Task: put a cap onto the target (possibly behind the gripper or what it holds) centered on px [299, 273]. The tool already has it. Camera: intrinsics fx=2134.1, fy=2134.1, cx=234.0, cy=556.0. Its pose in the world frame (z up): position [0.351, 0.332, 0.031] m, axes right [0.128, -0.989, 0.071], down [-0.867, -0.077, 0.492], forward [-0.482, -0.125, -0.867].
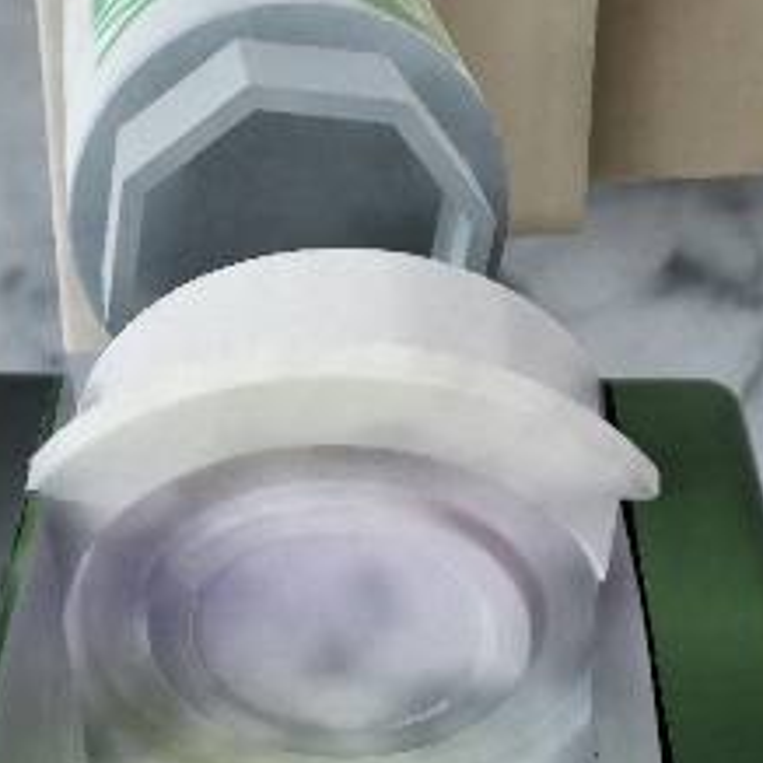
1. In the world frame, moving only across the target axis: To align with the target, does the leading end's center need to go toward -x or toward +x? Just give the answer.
+x

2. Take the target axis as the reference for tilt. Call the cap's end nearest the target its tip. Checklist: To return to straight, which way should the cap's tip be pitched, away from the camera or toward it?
The tip should be pitched 14° away from the camera.

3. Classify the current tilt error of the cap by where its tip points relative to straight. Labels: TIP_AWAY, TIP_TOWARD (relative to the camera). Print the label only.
TIP_TOWARD

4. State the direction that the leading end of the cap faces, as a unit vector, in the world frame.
[0.30, -0.09, -0.95]
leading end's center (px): [344, 460]

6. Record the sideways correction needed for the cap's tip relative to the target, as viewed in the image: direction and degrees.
Left, 11°
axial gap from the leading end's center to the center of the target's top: 18.4 mm

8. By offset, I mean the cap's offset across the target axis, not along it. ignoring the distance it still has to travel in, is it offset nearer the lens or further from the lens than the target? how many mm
further from the lens, 3.1 mm

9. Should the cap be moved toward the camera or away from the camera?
toward the camera
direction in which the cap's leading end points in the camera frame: [0.06, -0.72, 0.69]
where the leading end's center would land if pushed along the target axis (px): [308, 320]

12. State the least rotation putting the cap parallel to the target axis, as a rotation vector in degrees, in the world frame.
[5, 17, 0]
